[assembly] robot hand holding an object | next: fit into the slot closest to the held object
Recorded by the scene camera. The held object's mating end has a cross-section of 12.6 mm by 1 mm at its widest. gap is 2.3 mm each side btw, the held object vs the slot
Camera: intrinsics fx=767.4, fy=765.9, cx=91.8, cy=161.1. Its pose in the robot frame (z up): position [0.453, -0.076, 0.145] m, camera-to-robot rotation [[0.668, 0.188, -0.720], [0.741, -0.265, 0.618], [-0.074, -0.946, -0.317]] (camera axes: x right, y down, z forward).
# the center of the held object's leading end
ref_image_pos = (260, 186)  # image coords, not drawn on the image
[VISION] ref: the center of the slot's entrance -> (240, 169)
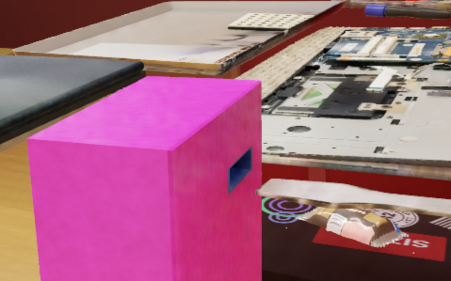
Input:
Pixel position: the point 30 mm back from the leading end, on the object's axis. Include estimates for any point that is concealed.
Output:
(401, 202)

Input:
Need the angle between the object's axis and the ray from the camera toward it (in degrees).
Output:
75°

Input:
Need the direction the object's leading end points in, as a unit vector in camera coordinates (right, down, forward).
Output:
[-0.89, -0.10, 0.45]

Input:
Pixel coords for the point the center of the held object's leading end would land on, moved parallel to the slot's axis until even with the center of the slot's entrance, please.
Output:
(226, 183)

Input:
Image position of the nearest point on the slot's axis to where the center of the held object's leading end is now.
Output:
(272, 171)

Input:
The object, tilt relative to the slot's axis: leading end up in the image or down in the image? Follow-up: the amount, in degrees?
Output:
Up, 1°

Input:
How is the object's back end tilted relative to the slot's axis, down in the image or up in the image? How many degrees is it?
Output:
Down, 1°

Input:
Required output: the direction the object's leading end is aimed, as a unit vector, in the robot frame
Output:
[-0.94, -0.35, 0.01]

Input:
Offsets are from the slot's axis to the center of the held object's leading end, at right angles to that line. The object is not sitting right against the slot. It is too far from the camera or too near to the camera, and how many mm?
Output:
Too near to the camera, by 10.1 mm.

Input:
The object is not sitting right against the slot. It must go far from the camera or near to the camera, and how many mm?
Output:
Far from the camera, by 10.1 mm.

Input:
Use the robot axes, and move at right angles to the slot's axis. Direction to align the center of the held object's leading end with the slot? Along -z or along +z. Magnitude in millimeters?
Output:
-z, 0.2 mm

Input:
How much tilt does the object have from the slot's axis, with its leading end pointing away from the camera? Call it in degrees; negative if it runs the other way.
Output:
0

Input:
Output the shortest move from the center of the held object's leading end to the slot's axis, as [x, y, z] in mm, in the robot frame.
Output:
[-3.8, 10.1, -0.2]

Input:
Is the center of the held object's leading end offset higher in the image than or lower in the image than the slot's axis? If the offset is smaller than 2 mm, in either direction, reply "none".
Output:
Lower

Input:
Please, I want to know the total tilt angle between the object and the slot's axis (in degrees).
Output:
1°

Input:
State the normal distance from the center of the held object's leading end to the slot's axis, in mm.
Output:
10.7 mm
